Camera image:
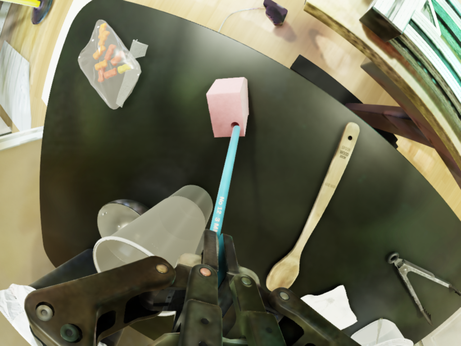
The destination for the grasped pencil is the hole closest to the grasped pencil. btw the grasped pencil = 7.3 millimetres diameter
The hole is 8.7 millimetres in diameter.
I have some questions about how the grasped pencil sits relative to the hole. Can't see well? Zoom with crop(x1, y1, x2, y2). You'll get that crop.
crop(190, 70, 290, 170)
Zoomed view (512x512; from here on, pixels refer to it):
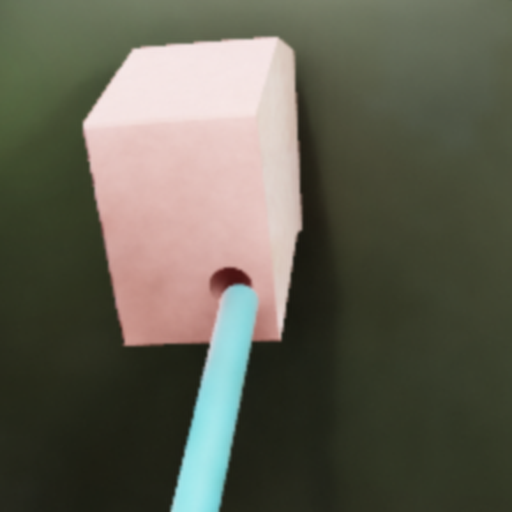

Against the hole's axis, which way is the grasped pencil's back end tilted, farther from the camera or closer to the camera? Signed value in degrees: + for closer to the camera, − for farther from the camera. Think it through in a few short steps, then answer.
Leading end at (240, 297)
50 mm back along its center line: (202, 476)
If it were straight, that would be at (206, 450)
The difference has a component of 27.5 px farther from the camera
At about 4.89 px/mm, that's 27.5 / 4.89 = 5.6 mm
Its back end leans asin(5.6 / 50) = 6° that way, so its leading end points closer to the camera
So: -6

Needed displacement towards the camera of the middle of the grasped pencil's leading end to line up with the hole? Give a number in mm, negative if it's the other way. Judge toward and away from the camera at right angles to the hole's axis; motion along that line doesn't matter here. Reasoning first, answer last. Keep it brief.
Leading end at (240, 297), hole at (230, 286)
Gap along the axis ≈ 4.3 mm
Pushed straight in, it lands at (243, 286)
Its miss has a component of 2.4 px closer to the camera
Scale that way ≈ 4.38 px/mm
Offset = 2.4 / 4.38 = 0.5 mm
So: -0.5

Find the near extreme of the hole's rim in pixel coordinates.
(235, 267)

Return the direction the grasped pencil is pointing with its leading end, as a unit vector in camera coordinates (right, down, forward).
[0.15, -0.73, 0.67]
